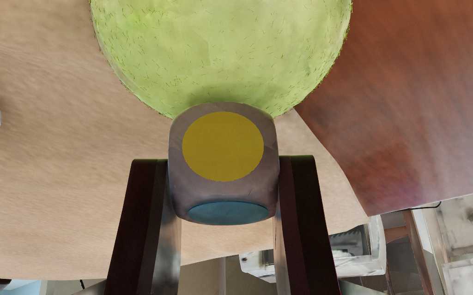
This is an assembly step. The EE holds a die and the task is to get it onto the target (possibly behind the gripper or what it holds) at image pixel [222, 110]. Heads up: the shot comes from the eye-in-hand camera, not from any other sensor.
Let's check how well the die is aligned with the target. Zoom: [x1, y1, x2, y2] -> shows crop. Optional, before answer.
[70, 0, 320, 250]
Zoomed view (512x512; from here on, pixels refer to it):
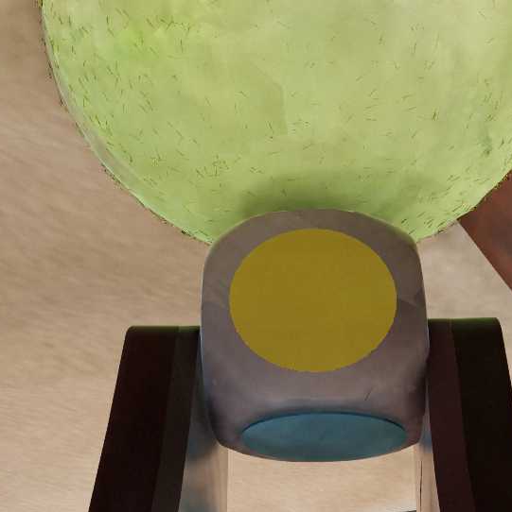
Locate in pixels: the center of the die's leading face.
(314, 255)
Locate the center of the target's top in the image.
(312, 225)
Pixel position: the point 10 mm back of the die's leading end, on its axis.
(315, 344)
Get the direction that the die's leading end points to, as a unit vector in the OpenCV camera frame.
[-0.03, -0.89, 0.45]
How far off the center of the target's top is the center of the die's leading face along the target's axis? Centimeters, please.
0.59 cm
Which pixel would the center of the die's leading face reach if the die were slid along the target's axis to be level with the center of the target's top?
(313, 207)
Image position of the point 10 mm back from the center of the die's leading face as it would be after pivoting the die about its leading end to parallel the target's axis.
(315, 344)
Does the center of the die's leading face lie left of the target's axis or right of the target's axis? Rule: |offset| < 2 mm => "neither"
neither
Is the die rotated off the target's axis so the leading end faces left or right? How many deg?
0°
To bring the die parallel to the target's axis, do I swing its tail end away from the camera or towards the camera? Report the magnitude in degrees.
1° towards
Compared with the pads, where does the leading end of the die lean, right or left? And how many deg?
1° left
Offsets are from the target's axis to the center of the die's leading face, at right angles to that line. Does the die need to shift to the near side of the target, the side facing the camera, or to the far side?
far
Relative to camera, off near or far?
Near
